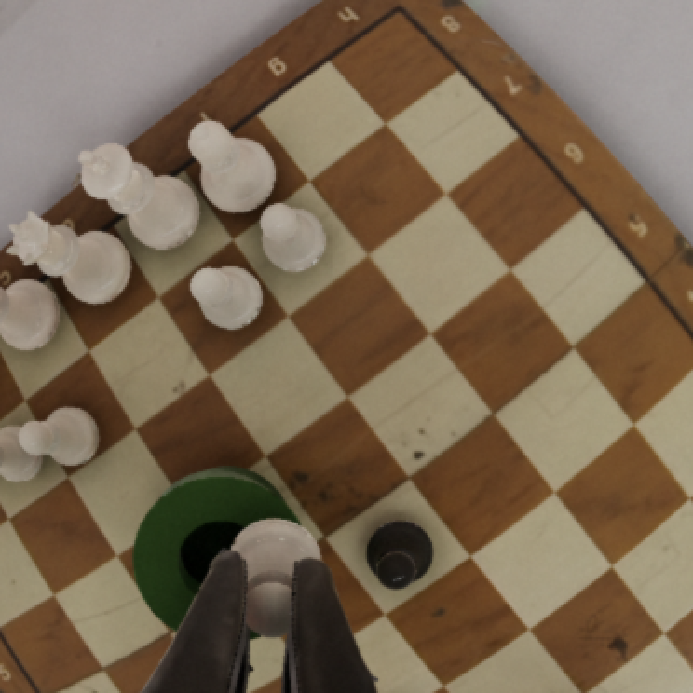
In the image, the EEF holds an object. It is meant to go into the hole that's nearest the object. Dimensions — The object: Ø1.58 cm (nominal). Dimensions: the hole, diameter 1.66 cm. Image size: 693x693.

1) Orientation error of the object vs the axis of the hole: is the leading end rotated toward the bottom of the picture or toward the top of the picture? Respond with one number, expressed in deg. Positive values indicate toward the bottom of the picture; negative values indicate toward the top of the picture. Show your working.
Leading end at [275, 559]
20 mm back along its center line: [272, 610]
If it were straight, that would be at [290, 581]
The difference has a component of 29.9 px toward the bottom of the picture
At about 6.42 px/mm, that's 29.9 / 6.42 = 4.7 mm
Its rear end leans asin(4.7 / 20) = 14° that way, so its leading end points toward the top of the picture
Answer: -14

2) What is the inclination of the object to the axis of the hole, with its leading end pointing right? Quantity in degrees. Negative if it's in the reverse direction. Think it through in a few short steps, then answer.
Leading end at [275, 559]
20 mm back along its center line: [272, 610]
If it were straight, that would be at [290, 581]
The difference has a component of 17.6 px left
At about 6.92 px/mm, that's 17.6 / 6.92 = 2.5 mm
Its rear end leans asin(2.5 / 20) = 7° that way, so its leading end points right
Answer: +7

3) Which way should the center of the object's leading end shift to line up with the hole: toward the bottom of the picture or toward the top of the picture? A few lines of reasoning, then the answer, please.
Leading end at [275, 559], hole at [222, 562]
Gap along the axis ≈ 12.0 mm
Pushed straight in, it lands at [268, 548]
Its miss has a component of 14.4 px toward the top of the picture
Scale that way ≈ 5.01 px/mm
Offset = 14.4 / 5.01 = 2.9 mm
Answer: down
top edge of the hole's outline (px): [222, 520]
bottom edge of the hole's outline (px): [222, 603]
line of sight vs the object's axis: 23°
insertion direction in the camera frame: [-0.16, 0.34, 0.93]
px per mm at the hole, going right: 5.3
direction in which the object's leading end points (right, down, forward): [-0.03, 0.11, 0.99]
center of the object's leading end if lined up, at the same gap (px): [224, 574]
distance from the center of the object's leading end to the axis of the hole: 9.2 mm
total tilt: 15°
